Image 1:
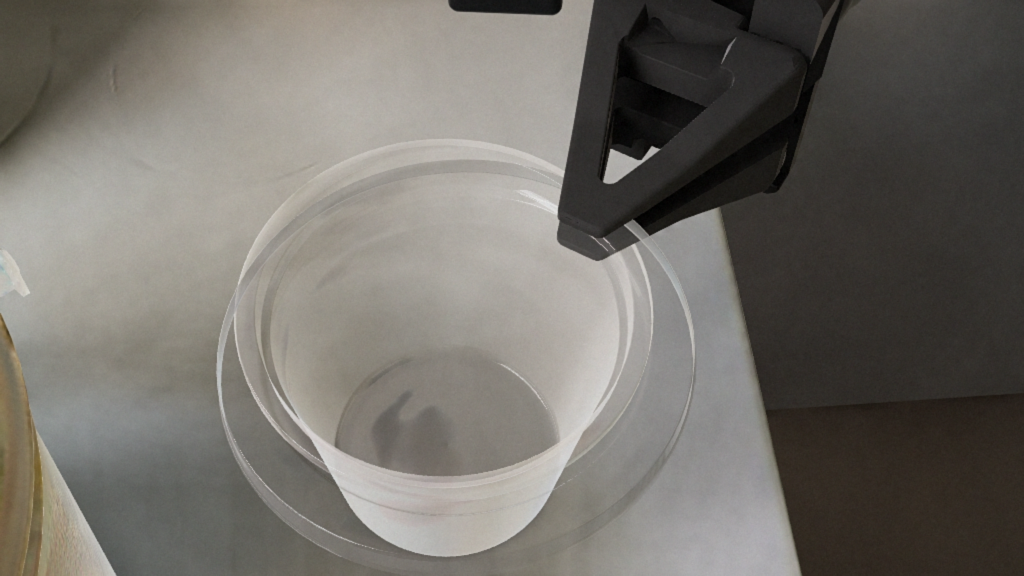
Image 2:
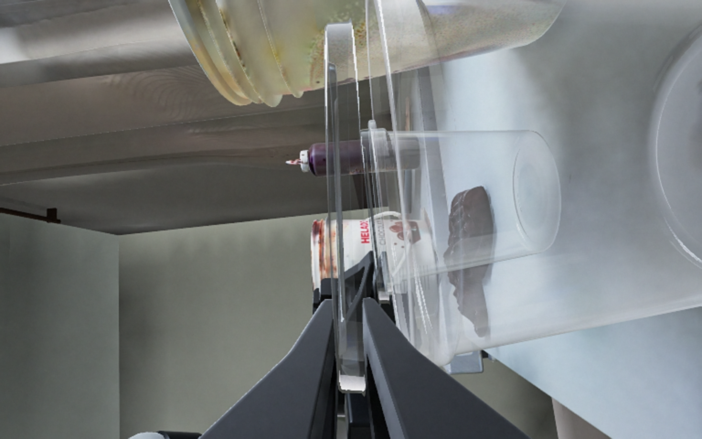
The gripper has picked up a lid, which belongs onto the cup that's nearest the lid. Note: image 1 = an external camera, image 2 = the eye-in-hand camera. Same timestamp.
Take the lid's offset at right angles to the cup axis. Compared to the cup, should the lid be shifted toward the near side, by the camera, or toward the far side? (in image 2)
Toward the near side, 21.7 mm.
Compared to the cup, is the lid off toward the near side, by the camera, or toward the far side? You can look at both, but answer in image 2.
Toward the far side, 21.7 mm.
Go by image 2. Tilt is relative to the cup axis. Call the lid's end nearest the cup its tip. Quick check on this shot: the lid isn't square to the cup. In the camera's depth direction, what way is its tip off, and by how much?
Away from the camera, 3°
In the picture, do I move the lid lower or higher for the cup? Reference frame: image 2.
Move it higher in the picture.
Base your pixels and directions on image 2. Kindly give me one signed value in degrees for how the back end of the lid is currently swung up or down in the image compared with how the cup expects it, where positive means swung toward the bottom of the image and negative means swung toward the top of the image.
-4°
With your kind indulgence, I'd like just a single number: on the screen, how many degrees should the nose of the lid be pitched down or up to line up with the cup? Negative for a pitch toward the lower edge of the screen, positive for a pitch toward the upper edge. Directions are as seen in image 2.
+4°
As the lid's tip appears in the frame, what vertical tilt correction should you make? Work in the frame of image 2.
Tip tilted up
